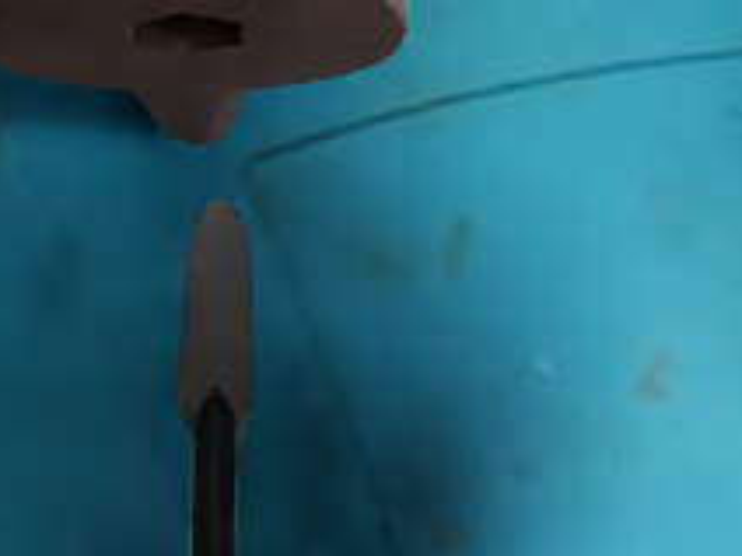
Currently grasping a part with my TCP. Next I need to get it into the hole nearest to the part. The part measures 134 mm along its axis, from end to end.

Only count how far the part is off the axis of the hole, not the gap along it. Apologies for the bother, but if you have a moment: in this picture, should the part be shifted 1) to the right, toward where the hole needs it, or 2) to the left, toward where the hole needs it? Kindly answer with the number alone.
2

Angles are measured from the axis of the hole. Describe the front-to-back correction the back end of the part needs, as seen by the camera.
Leaning away from the camera

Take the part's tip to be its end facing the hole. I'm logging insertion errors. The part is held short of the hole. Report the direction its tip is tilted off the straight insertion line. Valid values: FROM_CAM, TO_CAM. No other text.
FROM_CAM

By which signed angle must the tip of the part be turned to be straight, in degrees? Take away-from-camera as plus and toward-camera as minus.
-11°
